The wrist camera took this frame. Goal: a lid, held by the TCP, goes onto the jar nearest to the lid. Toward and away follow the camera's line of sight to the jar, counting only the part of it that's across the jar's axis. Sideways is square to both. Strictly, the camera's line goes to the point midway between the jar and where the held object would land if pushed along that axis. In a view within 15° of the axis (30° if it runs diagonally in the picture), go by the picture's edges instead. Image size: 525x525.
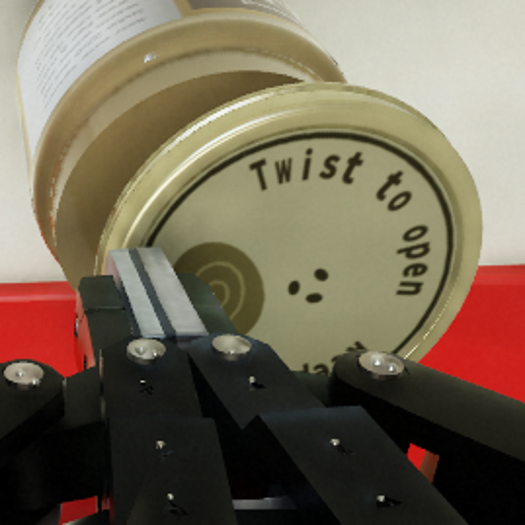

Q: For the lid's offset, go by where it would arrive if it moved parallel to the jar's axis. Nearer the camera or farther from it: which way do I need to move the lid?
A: Nearer the camera.

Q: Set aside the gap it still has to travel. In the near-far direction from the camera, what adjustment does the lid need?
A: Move it nearer the camera.

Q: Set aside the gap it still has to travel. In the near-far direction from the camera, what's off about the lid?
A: It's too far from the camera.

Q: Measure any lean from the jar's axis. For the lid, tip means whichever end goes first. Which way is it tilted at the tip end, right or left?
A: left

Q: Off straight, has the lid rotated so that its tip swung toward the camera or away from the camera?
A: Away from the camera

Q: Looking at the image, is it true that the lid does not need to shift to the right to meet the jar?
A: Yes

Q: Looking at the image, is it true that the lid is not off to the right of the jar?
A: No
